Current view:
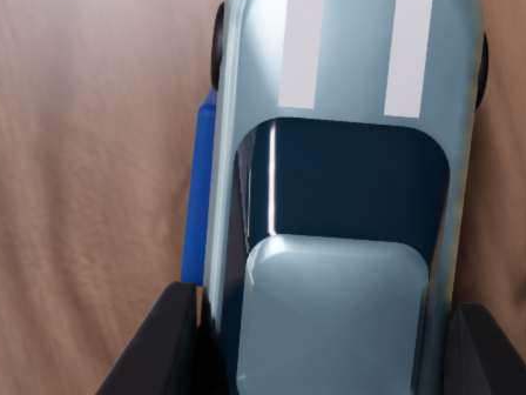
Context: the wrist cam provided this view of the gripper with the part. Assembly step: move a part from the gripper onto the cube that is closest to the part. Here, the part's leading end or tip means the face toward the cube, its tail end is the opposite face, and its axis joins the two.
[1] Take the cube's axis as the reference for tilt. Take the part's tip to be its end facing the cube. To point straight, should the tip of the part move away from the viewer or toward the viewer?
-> away
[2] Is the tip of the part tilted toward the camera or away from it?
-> toward
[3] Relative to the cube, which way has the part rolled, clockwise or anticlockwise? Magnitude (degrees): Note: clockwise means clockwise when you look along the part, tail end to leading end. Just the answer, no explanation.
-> 1 degree anticlockwise
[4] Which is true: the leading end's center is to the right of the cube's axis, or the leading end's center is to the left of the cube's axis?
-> Right
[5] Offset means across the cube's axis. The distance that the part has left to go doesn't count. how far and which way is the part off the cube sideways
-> 6 mm right
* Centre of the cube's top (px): (281, 205)
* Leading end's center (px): (329, 207)
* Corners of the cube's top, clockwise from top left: (195, 103), (385, 121), (363, 304), (176, 290)
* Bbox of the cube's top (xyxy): [176, 103, 385, 304]
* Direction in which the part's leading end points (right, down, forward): [-0.04, -0.14, 0.99]
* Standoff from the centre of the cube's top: 2 mm
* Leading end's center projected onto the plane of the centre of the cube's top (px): (327, 201)
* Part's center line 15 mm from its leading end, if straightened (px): (341, 245)
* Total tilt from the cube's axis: 4 degrees
